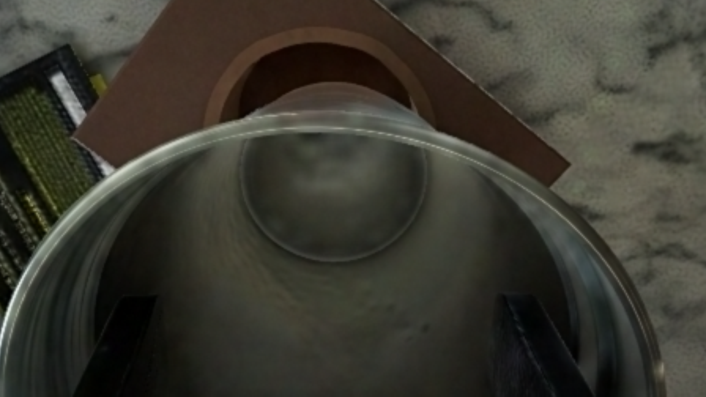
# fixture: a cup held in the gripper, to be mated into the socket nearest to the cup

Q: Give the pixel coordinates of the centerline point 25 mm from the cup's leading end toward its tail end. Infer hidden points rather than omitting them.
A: (335, 197)
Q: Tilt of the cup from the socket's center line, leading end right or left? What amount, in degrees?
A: 2 degrees left
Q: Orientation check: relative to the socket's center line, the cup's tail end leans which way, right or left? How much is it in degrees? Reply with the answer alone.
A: 2 degrees right
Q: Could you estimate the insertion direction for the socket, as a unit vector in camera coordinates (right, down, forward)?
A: [0.03, -0.23, 0.97]
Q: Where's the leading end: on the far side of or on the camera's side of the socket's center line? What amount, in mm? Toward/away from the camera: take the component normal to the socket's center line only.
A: 5.5 mm to the far side
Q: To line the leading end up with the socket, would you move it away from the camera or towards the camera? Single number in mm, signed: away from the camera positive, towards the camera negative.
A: -5.5
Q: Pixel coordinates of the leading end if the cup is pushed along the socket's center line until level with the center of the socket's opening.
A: (336, 160)
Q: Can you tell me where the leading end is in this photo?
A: (335, 171)
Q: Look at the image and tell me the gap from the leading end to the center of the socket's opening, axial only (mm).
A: 12.3
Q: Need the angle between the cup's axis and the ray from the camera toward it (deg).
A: 19
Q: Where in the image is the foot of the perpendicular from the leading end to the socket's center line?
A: (317, 153)
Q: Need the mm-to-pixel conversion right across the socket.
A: 2.8
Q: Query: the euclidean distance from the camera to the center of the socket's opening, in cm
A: 21.6 cm
